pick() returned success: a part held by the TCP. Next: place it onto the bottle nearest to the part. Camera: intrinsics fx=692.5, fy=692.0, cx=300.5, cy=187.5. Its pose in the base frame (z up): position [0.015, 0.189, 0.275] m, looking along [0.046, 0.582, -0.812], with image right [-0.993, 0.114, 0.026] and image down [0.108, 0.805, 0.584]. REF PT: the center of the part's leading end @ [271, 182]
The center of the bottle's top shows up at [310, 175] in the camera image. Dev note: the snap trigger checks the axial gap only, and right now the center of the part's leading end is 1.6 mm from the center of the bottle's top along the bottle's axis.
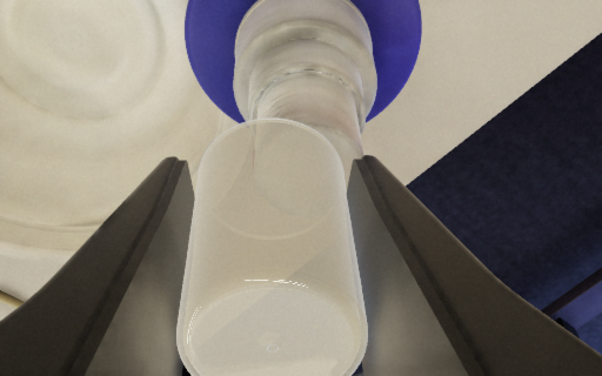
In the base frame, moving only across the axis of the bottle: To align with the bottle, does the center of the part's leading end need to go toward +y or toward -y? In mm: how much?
+y, 0.8 mm
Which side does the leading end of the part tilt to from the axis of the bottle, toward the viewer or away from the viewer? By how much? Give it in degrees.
away, 2 deg
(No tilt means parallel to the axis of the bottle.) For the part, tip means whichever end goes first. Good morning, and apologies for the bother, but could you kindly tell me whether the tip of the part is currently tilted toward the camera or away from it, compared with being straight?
Away
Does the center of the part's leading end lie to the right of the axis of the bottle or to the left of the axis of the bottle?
left
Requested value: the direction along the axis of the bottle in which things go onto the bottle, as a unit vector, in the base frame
[0.00, 0.00, -1.00]
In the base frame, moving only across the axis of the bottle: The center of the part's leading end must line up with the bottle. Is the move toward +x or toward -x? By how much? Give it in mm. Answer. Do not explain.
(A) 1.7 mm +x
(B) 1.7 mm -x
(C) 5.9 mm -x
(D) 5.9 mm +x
C
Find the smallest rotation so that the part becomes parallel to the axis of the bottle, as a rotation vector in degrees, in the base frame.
[-2, 1, 0]
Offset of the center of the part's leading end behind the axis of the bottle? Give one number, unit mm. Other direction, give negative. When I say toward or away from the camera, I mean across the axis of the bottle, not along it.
-0.2
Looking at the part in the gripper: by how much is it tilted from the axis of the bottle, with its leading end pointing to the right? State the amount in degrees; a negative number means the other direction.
-1
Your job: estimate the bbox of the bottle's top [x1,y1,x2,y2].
[254, 127, 365, 219]
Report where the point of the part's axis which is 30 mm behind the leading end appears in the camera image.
[272, 324]
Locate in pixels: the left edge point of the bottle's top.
[253, 177]
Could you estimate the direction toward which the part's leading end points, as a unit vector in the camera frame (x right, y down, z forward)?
[-0.04, -0.56, 0.83]
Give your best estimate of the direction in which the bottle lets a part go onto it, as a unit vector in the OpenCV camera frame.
[-0.03, -0.58, 0.81]
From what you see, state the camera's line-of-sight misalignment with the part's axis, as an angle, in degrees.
34 deg
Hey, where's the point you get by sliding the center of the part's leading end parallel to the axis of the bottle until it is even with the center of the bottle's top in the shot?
[271, 175]
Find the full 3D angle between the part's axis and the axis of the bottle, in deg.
2 deg
